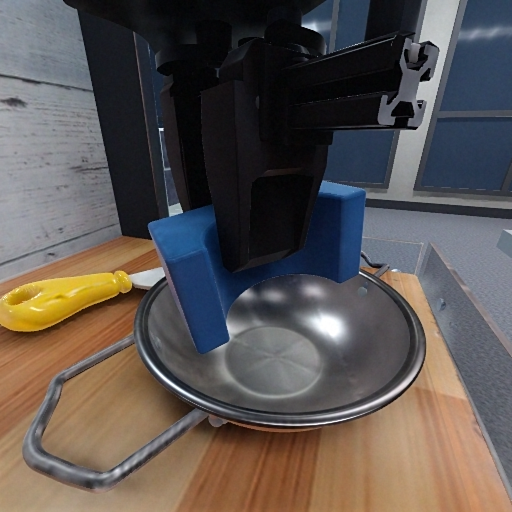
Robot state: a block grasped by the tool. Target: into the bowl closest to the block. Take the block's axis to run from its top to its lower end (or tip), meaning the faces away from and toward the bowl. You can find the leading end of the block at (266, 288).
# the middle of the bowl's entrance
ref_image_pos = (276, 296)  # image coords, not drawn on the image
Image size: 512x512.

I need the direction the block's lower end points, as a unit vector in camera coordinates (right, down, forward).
[0.14, 0.86, 0.49]
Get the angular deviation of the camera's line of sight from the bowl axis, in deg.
58°
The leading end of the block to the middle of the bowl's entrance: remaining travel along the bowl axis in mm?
6 mm
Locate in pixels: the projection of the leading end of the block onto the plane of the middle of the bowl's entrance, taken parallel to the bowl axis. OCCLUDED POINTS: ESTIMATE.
(266, 302)
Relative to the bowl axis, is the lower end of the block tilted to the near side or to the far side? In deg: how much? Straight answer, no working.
Far side, 7°
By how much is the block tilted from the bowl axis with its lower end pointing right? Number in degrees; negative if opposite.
8
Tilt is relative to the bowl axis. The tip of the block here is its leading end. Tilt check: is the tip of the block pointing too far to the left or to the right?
right
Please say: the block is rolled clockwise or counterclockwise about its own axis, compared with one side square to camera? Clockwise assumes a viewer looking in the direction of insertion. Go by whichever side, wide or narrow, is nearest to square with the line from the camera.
Counterclockwise
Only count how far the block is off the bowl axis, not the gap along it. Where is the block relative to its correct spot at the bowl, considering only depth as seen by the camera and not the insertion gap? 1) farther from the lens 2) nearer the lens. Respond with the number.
2
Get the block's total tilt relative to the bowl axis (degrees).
10°
